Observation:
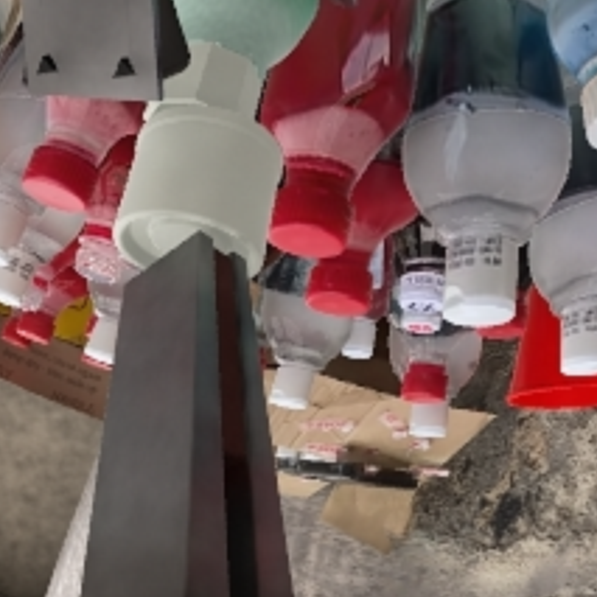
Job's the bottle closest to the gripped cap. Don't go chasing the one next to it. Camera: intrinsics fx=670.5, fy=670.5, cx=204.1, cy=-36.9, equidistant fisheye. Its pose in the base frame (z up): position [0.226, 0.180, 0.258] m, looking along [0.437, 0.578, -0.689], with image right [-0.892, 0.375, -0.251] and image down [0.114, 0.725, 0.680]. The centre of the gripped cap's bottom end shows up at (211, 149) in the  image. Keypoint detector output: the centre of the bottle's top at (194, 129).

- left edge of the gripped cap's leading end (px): (140, 129)
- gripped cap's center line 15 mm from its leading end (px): (197, 206)
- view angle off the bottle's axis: 60 degrees
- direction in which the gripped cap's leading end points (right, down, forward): [0.19, -0.59, 0.79]
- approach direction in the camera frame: [0.25, -0.68, 0.69]
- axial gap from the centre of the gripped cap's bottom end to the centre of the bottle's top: 10.7 mm
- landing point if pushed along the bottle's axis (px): (223, 108)
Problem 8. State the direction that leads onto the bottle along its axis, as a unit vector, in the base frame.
[0.00, 0.00, -1.00]
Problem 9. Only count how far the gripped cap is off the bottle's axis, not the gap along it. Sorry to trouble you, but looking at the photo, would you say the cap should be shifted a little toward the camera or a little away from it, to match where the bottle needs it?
away
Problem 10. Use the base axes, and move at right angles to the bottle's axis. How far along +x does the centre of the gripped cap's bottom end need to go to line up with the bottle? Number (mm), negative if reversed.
10.6
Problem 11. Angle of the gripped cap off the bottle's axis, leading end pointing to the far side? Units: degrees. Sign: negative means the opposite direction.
8
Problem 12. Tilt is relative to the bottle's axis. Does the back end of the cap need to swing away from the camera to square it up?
Yes
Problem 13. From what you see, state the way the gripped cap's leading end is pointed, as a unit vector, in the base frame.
[0.11, 0.10, -0.99]
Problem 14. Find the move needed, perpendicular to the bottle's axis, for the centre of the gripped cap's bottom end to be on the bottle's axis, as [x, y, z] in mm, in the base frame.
[10.6, 8.0, 0.0]
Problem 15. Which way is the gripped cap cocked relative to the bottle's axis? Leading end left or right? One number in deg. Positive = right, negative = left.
-2
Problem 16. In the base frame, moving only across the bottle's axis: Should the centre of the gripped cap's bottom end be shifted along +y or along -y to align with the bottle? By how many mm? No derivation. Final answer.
8.0 mm +y
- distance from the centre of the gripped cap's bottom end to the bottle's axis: 13.2 mm
